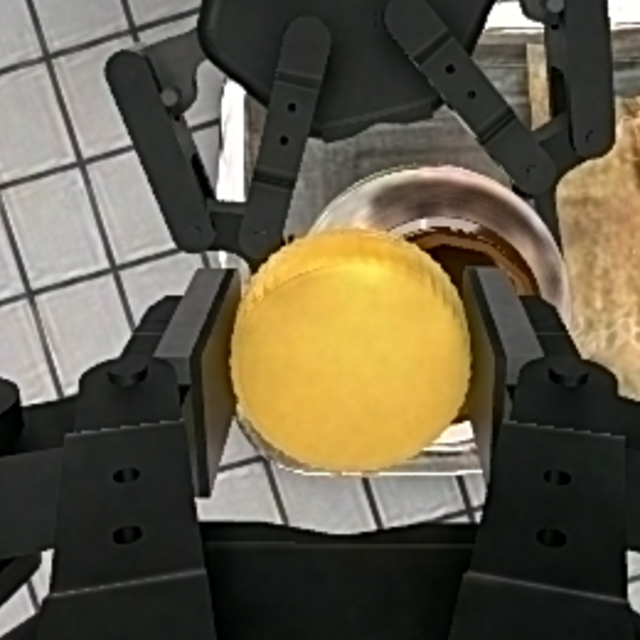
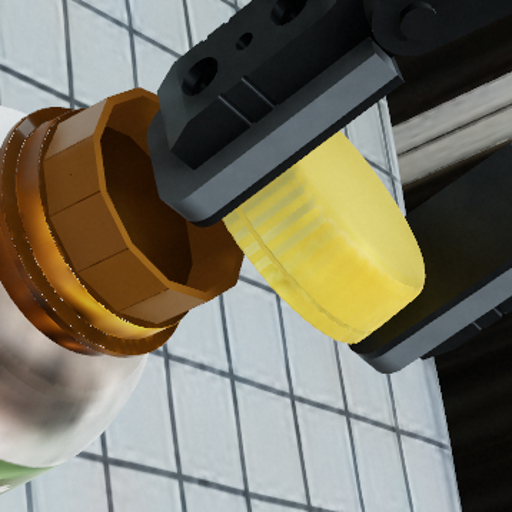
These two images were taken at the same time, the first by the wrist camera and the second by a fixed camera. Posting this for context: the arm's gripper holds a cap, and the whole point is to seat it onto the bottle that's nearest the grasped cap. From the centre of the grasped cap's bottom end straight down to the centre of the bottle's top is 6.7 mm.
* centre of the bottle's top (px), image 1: (447, 330)
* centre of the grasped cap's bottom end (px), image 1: (350, 335)
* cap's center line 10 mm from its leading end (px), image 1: (350, 362)
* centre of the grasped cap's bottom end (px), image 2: (281, 237)
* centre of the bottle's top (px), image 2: (173, 192)
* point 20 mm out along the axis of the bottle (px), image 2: (280, 141)
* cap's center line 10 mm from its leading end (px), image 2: (332, 199)
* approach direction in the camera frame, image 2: [-0.81, 0.35, 0.47]
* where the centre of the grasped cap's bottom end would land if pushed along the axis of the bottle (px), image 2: (247, 252)
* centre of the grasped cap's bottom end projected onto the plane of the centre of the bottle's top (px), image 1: (350, 329)
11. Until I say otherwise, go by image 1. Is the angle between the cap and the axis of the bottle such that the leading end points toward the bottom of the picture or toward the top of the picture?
up
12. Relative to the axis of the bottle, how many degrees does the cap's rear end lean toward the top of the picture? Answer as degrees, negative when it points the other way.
-18
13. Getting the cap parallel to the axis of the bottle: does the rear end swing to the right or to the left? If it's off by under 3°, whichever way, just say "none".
none
